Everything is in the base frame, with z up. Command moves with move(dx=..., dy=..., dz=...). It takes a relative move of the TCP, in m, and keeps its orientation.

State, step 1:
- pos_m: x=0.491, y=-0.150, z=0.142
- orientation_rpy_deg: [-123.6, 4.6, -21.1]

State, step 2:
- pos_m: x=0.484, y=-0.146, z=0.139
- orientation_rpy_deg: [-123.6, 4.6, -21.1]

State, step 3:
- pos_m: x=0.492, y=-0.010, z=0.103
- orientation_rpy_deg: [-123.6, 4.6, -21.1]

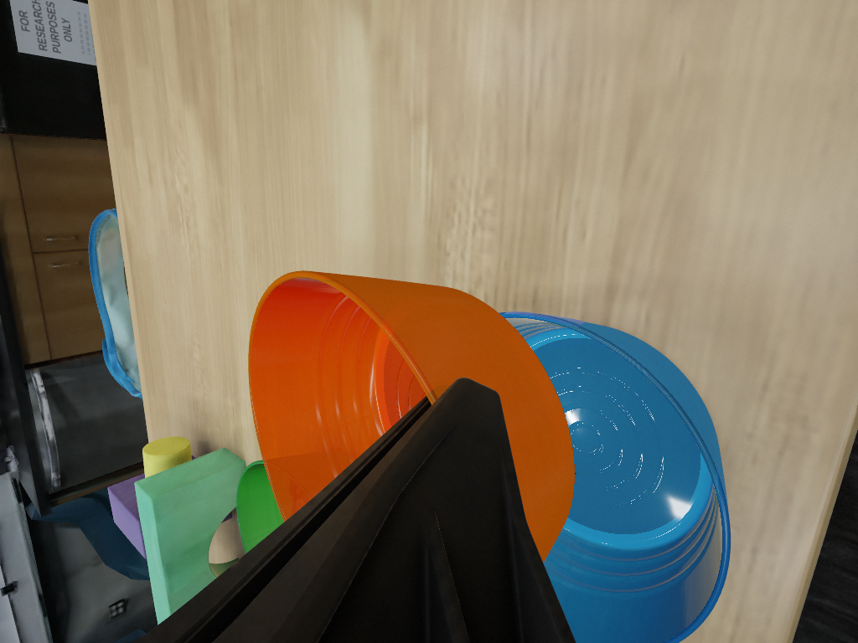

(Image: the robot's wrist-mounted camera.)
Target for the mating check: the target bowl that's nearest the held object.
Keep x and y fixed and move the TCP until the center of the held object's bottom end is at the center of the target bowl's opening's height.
move(dx=0.000, dy=0.000, dz=-0.010)

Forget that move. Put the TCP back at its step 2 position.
move(dx=-0.008, dy=-0.136, dz=0.036)
